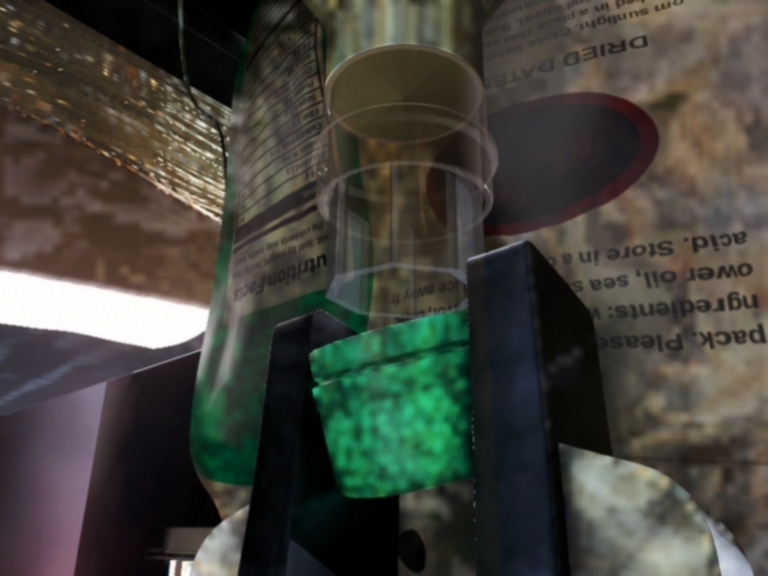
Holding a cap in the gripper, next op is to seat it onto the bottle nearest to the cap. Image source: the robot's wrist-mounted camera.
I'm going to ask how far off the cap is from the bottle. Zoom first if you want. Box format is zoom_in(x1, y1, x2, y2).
zoom_in(190, 190, 520, 520)
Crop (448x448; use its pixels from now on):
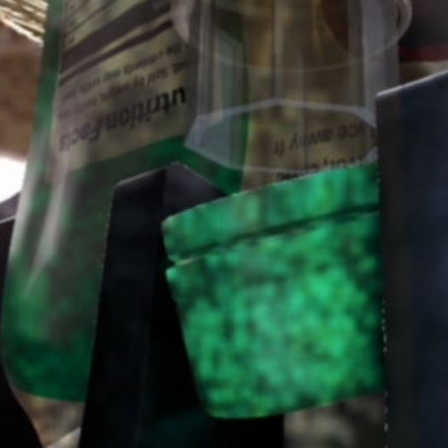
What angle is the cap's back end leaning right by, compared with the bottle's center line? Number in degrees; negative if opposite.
14
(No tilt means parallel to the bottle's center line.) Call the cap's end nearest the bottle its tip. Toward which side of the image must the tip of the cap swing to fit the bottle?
Right
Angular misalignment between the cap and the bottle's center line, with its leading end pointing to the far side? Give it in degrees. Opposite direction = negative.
-12
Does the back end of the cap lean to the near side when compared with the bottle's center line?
No
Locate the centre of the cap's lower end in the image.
[292, 192]
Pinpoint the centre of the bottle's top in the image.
[291, 141]
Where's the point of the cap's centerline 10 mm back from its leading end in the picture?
[319, 298]
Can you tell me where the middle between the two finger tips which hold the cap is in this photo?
[325, 167]
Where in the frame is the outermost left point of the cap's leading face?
[161, 224]
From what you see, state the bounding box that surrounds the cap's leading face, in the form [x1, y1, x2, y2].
[160, 155, 423, 224]
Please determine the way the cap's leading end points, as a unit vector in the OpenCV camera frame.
[-0.24, -0.96, 0.15]
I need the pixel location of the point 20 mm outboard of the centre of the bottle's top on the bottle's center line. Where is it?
[291, 356]
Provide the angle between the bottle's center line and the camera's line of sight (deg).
70
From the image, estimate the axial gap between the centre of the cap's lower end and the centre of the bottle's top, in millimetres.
5.1
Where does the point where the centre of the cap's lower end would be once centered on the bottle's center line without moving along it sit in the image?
[291, 192]
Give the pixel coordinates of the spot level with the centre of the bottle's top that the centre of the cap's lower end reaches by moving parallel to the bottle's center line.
[292, 141]
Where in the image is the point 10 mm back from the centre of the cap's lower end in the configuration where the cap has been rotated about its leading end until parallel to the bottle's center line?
[293, 299]
